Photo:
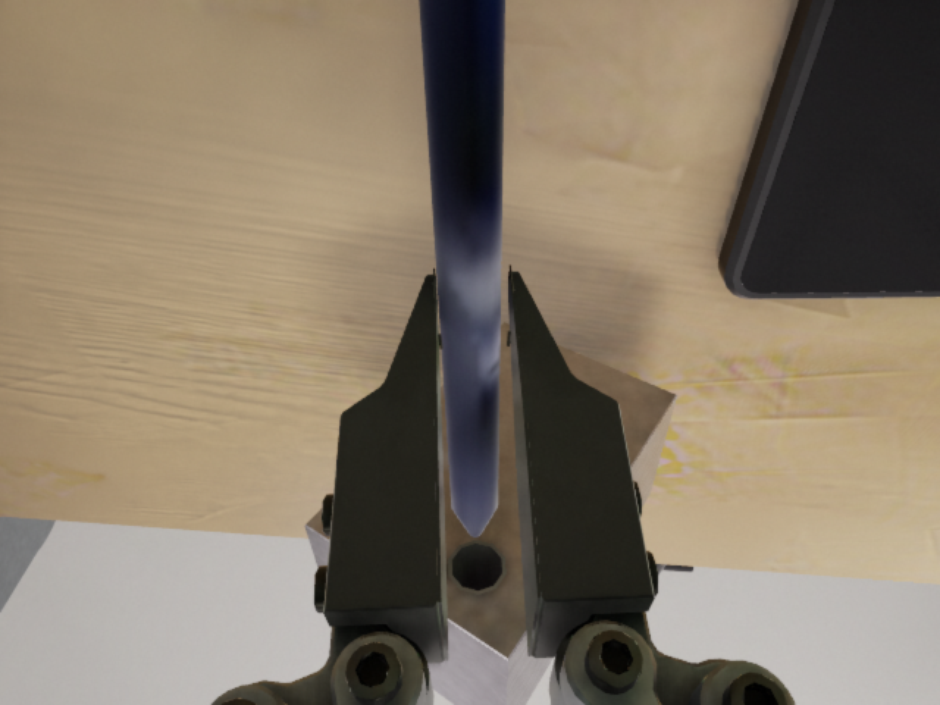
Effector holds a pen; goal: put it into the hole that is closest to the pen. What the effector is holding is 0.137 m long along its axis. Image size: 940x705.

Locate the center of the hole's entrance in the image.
(477, 566)
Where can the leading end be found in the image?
(475, 531)
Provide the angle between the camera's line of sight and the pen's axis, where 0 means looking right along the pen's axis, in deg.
33°
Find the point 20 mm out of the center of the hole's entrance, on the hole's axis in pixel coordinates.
(476, 519)
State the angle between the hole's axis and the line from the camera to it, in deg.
30°
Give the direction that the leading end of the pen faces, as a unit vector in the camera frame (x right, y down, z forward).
[0.02, 0.73, 0.68]
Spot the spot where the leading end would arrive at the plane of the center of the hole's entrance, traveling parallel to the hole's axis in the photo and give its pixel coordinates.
(475, 546)
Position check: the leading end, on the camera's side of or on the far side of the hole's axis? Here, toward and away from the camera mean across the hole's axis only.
far side
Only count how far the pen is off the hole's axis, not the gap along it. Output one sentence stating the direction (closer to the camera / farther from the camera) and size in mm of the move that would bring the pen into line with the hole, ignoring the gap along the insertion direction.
Move it 5.5 mm closer to the camera.
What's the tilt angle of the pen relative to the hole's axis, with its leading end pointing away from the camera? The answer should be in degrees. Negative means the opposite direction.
0
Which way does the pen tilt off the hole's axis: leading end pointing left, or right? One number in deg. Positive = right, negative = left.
0
